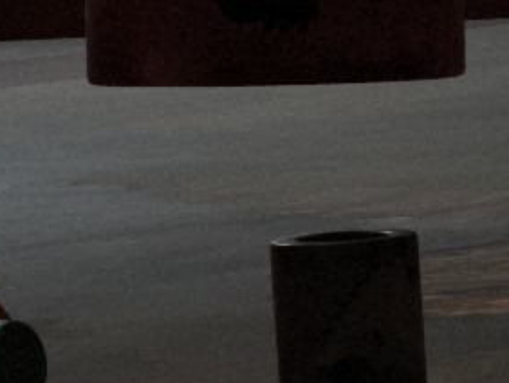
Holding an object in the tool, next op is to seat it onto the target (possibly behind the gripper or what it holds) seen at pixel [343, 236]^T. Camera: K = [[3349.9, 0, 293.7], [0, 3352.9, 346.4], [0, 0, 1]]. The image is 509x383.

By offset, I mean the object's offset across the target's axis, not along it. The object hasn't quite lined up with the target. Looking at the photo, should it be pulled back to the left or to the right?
It should be pulled back to the right.

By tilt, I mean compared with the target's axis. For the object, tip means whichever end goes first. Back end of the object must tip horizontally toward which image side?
Left
